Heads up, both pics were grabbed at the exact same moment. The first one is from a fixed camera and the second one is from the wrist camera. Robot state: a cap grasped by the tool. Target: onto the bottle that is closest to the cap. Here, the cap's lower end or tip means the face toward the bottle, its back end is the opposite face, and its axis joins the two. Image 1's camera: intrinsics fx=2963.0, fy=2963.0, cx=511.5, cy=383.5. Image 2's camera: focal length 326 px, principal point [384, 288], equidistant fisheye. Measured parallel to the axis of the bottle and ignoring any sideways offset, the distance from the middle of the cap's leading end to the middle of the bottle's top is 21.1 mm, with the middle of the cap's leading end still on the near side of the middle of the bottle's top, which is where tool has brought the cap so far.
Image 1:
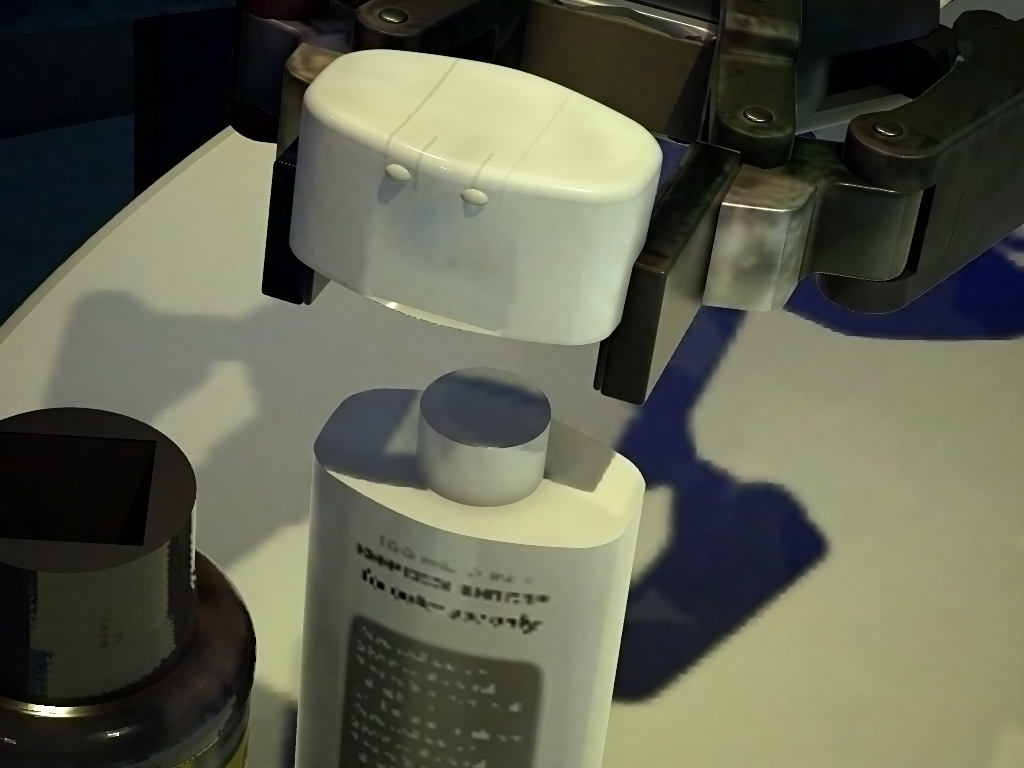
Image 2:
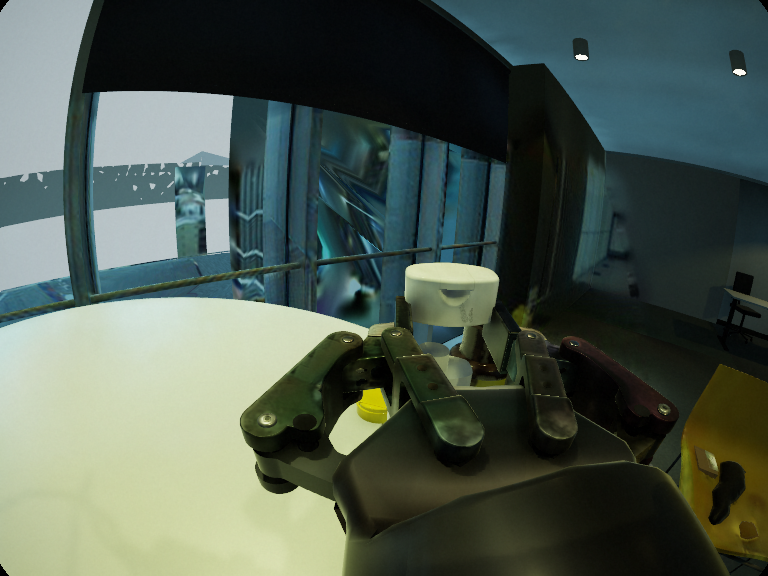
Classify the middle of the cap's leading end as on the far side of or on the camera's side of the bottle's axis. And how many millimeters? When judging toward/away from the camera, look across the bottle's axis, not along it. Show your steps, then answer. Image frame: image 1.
Image 1: lower end at [461, 267], bottle at [485, 406]
Image 2: lower end at [448, 313], bottle at [433, 349]
Let g be the gap along the axis, d the offset away from image 1's camera, and s the offset to the right in image 1
s ≈ -5.1 mm
In image 1 it looks 18.1 mm out along the axis: 0.78 g + 0.62 d + 0.01 s = 18.1
In image 2 it looks 19.0 mm out along the axis: 0.9 g - 0.39 d - 0.19 s = 19.0
Solving: g = 21.2 mm, d = 2.6 mm
Answer: Far side, 2.6 mm
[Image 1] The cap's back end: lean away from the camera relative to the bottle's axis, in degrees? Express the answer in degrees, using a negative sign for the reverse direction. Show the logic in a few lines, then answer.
Lower end at [461, 267]
20 mm back along its center line: [481, 137]
If it were straight, that would be at [473, 142]
The difference has a component of 6.7 px away from the camera
At about 4.29 px/mm, that's 6.7 / 4.29 = 1.6 mm
Its back end leans asin(1.6 / 20) = 5° that way, so its lower end points towards the camera
Answer: +5
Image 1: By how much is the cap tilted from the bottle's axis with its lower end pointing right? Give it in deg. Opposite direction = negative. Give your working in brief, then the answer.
Lower end at [461, 267]
20 mm back along its center line: [481, 137]
If it were straight, that would be at [473, 142]
The difference has a component of 7.0 px right
At about 7.74 px/mm, that's 7.0 / 7.74 = 0.9 mm
Its back end leans asin(0.9 / 20) = 3° that way, so its lower end points left
Answer: -3
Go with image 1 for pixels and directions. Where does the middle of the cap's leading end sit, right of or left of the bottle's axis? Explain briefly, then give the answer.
Lower end at [461, 267], bottle at [485, 406]
Gap along the axis ≈ 21.1 mm
Pushed straight on, it lands at [449, 391]
Its miss has a component of 37.2 px left
Scale that way ≈ 7.29 px/mm
Offset = 37.2 / 7.29 = 5.1 mm
Answer: Left
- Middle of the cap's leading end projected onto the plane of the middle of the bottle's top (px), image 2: [443, 350]
